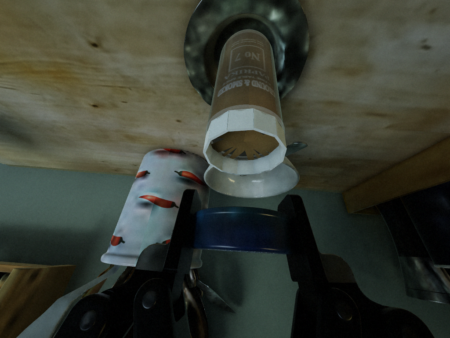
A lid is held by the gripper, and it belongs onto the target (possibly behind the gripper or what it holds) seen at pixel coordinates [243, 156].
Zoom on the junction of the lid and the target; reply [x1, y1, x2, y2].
[150, 100, 360, 310]
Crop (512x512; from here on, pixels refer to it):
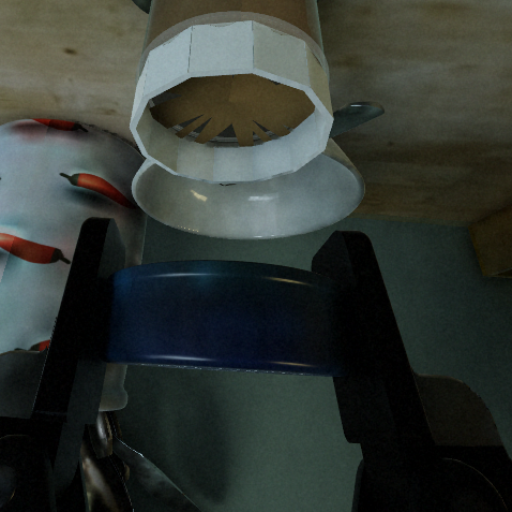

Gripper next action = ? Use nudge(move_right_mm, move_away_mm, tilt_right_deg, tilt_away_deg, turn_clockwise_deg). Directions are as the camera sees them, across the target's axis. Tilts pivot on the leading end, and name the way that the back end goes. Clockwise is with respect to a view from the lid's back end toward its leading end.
nudge(1.2, -16.8, -1, -1, 0)

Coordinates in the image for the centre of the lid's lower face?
(220, 290)

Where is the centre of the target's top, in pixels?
(228, 139)

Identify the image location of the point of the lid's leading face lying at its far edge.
(220, 307)

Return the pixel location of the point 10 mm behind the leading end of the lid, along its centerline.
(220, 337)

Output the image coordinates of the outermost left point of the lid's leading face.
(111, 285)

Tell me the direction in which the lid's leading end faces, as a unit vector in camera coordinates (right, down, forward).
[0.05, -0.88, 0.48]

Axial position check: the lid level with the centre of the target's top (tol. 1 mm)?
No

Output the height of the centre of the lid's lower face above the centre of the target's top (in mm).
30.5

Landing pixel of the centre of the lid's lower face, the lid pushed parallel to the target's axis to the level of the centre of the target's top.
(222, 174)

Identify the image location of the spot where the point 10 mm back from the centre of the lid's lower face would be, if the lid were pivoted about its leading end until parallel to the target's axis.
(219, 337)
